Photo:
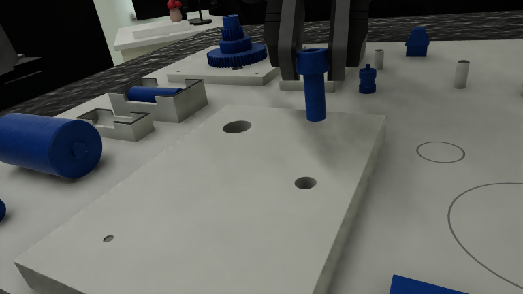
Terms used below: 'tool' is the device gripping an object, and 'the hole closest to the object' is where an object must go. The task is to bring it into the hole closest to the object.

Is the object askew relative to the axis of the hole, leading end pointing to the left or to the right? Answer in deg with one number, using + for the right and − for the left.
1

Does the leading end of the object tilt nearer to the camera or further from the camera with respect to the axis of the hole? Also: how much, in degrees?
nearer, 5°

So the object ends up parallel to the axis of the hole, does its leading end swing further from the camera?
yes

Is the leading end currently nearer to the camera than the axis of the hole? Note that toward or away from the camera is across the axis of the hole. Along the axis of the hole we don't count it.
no

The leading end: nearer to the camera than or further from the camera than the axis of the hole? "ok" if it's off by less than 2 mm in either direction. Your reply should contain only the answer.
further

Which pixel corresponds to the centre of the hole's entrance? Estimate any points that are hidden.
[305, 182]

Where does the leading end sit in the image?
[316, 118]

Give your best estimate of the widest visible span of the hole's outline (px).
21 px

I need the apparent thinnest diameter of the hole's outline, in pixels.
12 px

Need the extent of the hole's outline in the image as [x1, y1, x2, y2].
[294, 176, 316, 188]

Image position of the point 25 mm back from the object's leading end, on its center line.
[312, 55]

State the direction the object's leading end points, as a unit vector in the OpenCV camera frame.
[0.12, 0.92, 0.38]

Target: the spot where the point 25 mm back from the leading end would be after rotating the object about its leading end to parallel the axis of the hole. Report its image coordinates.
[313, 56]

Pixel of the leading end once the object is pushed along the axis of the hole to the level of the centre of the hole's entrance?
[319, 171]
